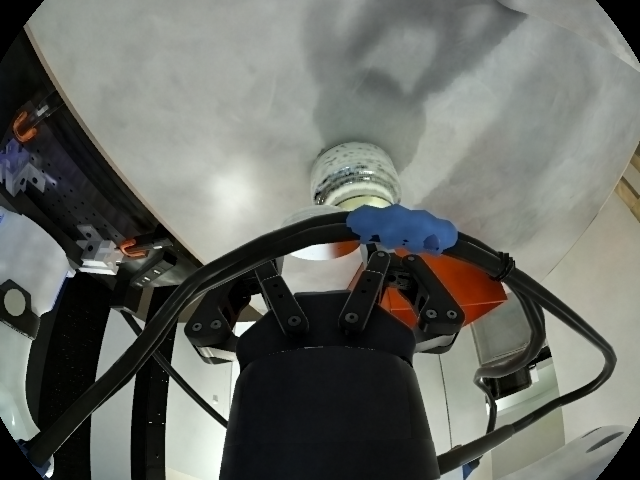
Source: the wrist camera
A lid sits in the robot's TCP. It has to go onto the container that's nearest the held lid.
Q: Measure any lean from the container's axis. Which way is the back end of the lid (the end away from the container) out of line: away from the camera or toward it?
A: Away from the camera
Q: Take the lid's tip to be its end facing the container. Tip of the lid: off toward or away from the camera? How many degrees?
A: Toward, 8°
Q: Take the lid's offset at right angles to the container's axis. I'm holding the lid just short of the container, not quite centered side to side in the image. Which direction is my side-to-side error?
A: Leftward.
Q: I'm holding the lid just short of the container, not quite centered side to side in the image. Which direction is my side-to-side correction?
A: Rightward.
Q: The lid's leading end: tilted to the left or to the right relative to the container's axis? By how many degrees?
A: Right, 1°
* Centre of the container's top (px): (361, 222)
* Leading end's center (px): (320, 228)
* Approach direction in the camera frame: [-0.04, -0.80, 0.60]
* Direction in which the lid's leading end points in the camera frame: [-0.04, -0.87, 0.49]
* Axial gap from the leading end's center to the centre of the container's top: 4.8 mm
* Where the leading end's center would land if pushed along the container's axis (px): (320, 224)
